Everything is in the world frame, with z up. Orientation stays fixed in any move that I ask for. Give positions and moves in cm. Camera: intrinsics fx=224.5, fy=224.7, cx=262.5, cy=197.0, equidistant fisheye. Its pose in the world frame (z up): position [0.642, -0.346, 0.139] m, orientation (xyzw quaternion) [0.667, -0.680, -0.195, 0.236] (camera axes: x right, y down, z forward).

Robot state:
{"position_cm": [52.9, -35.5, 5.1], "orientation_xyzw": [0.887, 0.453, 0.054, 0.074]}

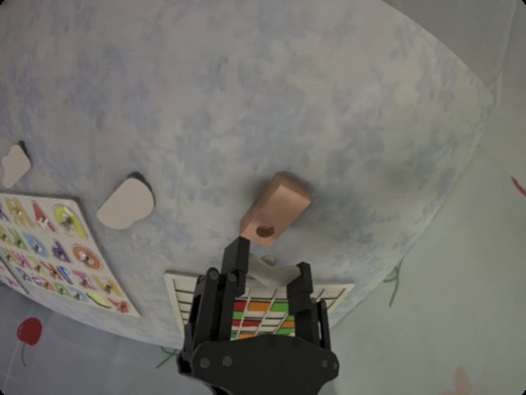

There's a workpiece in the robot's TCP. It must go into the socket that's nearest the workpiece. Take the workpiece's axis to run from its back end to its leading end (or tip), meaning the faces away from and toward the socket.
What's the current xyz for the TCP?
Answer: [52.9, -35.5, 5.1]

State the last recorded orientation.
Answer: [0.887, 0.453, 0.054, 0.074]
